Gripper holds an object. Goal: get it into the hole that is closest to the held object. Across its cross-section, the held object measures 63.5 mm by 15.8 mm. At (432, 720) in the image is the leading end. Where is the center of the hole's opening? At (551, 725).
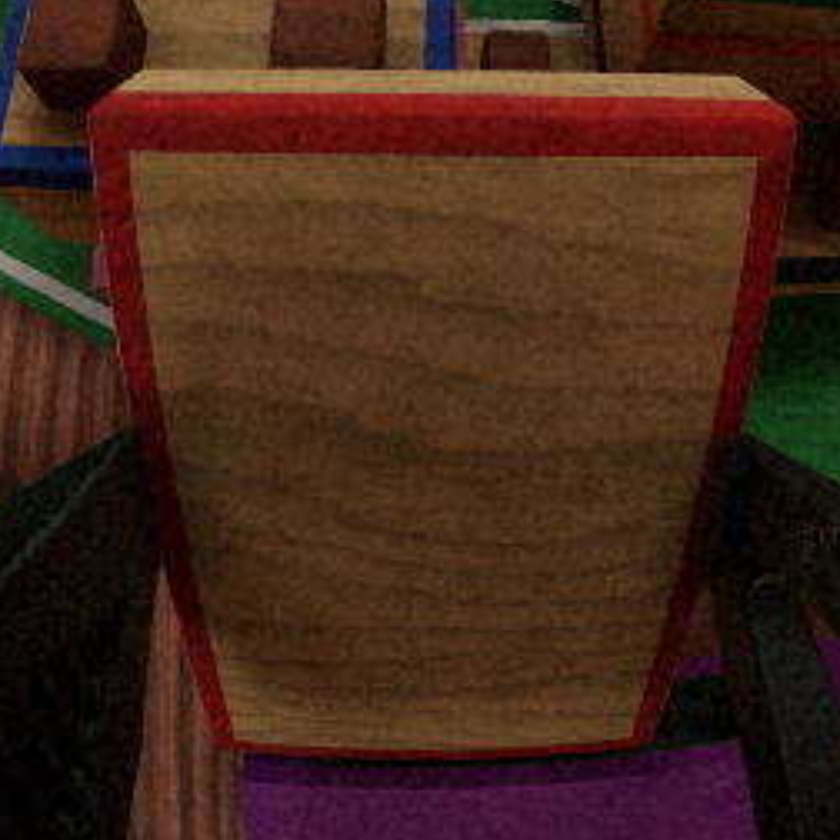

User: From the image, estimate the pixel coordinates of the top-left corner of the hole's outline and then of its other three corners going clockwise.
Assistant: (342, 695), (729, 673), (765, 732), (336, 763)
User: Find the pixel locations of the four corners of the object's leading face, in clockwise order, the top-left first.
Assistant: (228, 672), (632, 670), (652, 748), (212, 751)
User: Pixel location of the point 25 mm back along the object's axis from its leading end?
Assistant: (434, 619)
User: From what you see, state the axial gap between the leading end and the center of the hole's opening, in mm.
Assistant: 4.0
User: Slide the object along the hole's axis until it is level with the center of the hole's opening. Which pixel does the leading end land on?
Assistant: (432, 739)
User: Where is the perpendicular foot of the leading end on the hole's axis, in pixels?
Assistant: (553, 706)
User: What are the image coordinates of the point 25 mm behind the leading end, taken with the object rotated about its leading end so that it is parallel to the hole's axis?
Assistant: (435, 587)
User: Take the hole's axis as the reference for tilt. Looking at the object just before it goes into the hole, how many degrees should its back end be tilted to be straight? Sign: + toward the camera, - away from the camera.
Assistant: -15.7°
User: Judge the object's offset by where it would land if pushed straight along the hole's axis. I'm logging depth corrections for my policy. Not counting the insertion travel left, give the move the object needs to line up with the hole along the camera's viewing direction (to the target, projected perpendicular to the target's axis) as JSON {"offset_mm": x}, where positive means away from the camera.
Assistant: {"offset_mm": 4.8}
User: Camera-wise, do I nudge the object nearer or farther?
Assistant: farther
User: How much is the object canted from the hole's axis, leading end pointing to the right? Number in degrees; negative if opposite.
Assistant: -1.2
